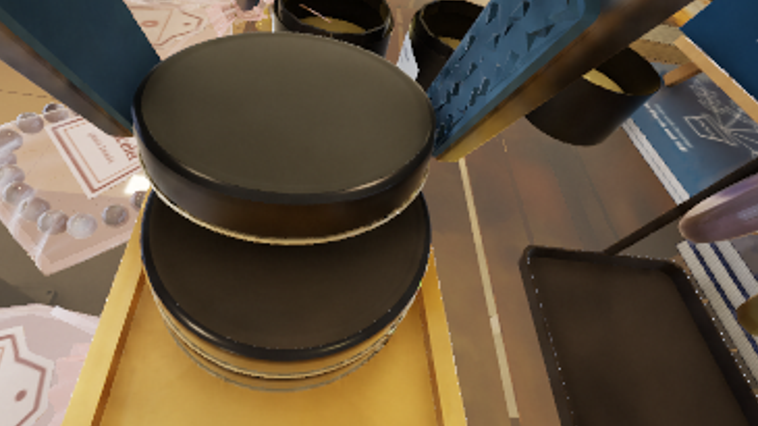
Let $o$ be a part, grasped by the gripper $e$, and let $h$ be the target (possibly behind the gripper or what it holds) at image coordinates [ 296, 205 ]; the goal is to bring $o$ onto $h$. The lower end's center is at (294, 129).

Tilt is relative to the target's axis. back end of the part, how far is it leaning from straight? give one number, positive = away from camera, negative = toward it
+8°
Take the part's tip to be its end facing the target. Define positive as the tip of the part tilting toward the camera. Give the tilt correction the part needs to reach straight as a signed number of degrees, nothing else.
-8
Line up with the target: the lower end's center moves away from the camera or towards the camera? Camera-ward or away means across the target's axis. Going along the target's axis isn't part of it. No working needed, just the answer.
Towards
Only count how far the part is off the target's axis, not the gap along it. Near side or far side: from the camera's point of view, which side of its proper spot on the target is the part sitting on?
Far side
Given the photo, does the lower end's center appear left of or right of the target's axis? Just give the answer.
Left
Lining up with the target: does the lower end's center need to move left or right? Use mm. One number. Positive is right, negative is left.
1.6
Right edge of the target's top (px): (431, 211)
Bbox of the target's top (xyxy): [140, 108, 433, 358]
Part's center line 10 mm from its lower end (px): (295, 93)
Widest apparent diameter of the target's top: 295 px
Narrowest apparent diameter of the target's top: 249 px
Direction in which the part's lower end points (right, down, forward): [-0.14, 0.71, 0.69]
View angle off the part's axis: 52°
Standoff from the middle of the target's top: 7.0 mm
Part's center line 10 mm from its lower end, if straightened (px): (296, 97)
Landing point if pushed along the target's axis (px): (293, 148)
